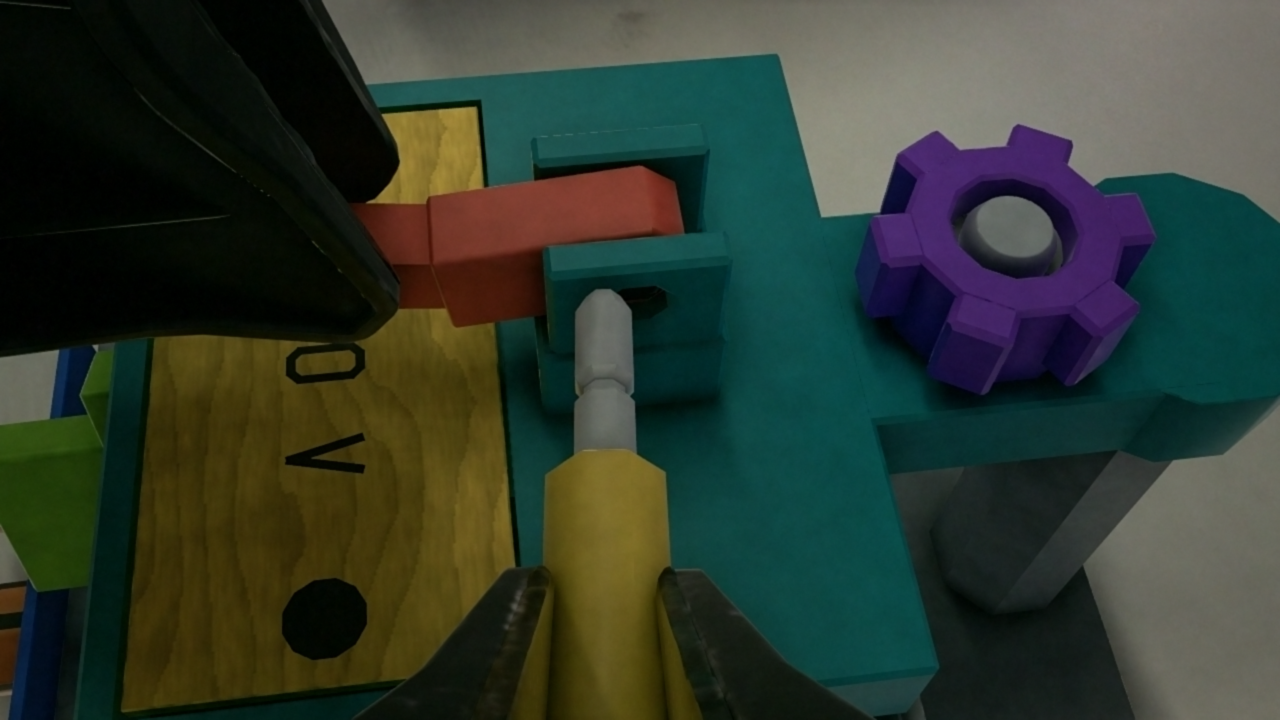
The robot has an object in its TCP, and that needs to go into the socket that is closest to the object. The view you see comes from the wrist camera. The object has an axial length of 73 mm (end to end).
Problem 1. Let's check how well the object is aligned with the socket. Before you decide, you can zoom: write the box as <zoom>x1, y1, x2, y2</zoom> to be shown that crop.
<zoom>430, 180, 790, 540</zoom>
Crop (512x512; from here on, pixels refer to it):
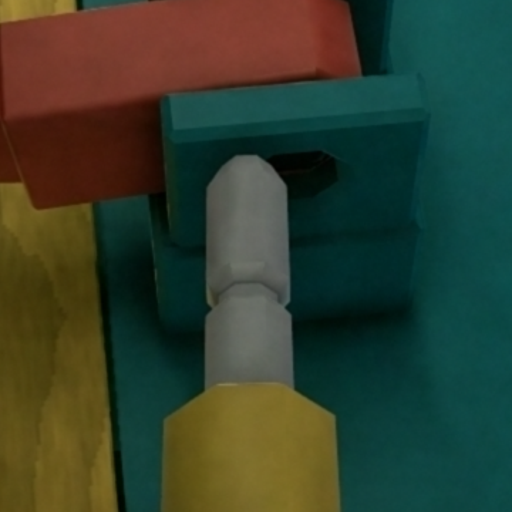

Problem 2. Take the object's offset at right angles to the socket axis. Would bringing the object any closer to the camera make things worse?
Yes

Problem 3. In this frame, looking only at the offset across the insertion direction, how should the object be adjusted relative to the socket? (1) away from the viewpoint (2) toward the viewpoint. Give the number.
1

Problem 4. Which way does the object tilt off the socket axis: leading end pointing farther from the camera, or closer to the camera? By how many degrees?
13° farther

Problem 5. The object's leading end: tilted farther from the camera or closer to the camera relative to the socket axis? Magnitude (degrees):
13° farther

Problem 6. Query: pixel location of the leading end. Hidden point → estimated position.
(246, 171)

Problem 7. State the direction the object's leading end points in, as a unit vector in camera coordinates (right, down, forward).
[-0.03, -0.72, 0.69]

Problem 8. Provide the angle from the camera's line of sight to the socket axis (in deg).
57

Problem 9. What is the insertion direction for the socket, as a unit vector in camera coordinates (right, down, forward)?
[-0.11, -0.85, 0.52]

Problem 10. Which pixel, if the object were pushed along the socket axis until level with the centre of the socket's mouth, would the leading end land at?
(243, 142)

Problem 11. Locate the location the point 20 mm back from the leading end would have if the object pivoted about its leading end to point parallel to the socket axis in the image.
(267, 341)
